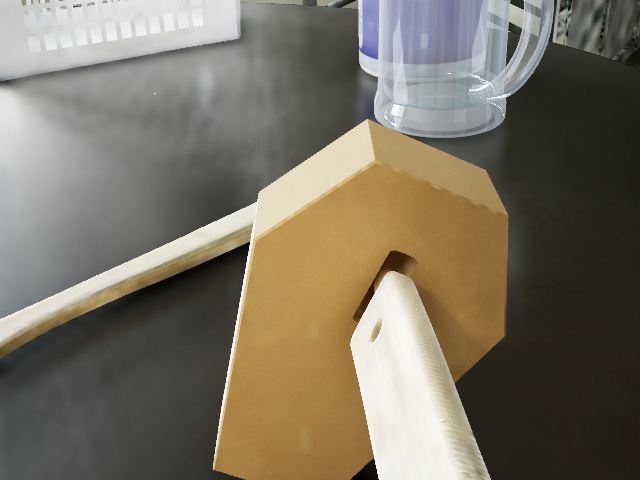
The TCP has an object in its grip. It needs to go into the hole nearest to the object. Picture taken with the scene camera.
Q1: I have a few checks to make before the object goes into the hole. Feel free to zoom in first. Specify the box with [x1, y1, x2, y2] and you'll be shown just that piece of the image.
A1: [110, 110, 480, 480]
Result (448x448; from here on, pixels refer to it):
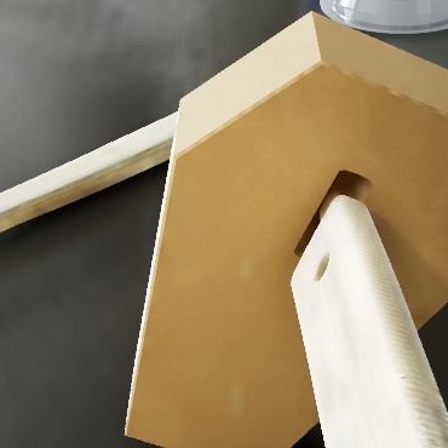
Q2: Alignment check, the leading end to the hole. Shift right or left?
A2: right
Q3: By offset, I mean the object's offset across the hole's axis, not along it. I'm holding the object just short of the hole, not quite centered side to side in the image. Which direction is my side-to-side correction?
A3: Rightward.
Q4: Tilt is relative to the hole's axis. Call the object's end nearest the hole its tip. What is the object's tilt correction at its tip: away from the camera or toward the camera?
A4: The tip needs 11° toward the camera.
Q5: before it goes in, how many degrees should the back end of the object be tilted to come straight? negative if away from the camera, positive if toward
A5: -11°
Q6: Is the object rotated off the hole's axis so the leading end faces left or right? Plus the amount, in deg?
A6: 3° left
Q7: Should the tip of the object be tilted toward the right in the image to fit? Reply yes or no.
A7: yes
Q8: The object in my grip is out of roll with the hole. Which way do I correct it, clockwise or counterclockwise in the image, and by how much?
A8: Counterclockwise, by 2°.
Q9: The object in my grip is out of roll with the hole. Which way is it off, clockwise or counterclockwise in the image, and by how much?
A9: Clockwise, by 2°.
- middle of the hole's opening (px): (332, 218)
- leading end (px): (326, 240)
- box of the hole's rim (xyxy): [291, 167, 375, 266]
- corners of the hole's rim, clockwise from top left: (341, 167), (375, 180), (324, 266), (291, 254)
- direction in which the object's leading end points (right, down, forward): [-0.03, -0.31, 0.95]
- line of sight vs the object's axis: 24°
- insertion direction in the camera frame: [-0.01, -0.49, 0.87]
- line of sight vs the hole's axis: 33°
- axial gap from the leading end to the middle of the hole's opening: 8.1 mm
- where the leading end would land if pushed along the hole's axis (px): (323, 220)
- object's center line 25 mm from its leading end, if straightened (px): (337, 312)
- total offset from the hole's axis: 2.0 mm
